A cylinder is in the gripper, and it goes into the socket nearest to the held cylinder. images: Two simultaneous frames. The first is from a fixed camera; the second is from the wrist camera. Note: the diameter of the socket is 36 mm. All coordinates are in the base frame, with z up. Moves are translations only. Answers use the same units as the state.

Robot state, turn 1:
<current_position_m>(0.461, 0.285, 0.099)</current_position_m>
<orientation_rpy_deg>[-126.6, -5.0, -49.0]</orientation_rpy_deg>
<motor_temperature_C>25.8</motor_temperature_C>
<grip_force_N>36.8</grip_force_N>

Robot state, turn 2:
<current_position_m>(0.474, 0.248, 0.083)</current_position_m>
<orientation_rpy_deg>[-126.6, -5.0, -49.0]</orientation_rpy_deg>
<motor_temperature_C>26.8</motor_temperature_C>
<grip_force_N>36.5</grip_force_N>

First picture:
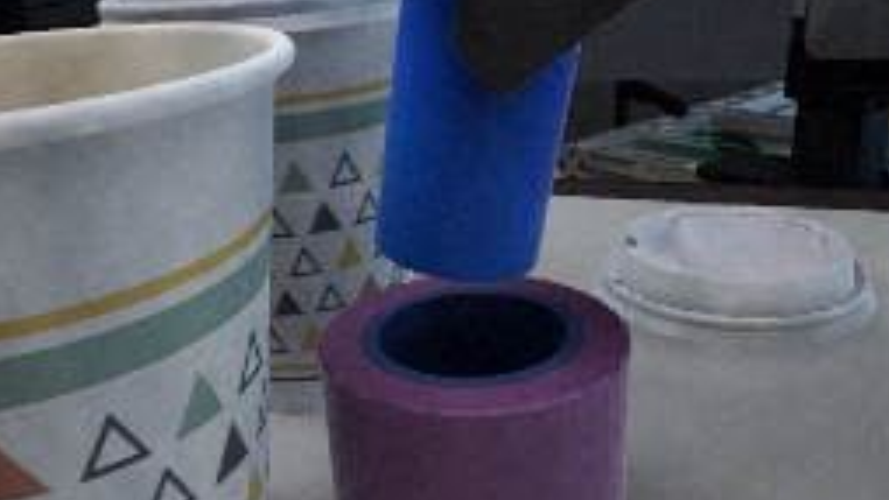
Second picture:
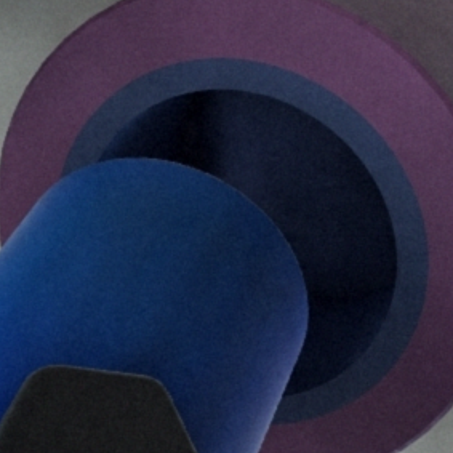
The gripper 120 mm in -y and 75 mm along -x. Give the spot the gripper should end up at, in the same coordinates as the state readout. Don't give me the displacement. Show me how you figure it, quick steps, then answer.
Now at (0.474, 0.248, 0.083)
Move by (-0.075, -0.120, 0.000)
x: 0.474 - 0.075 = 0.399
y: 0.248 - 0.120 = 0.128
z: 0.083 + 0.000 = 0.083
Answer: (0.399, 0.128, 0.083)

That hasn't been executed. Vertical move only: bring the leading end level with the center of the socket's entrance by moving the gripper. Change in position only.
(0.000, 0.000, -0.017)

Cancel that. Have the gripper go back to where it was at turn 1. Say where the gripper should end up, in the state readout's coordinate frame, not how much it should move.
(0.461, 0.285, 0.099)

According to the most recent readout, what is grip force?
36.5 N
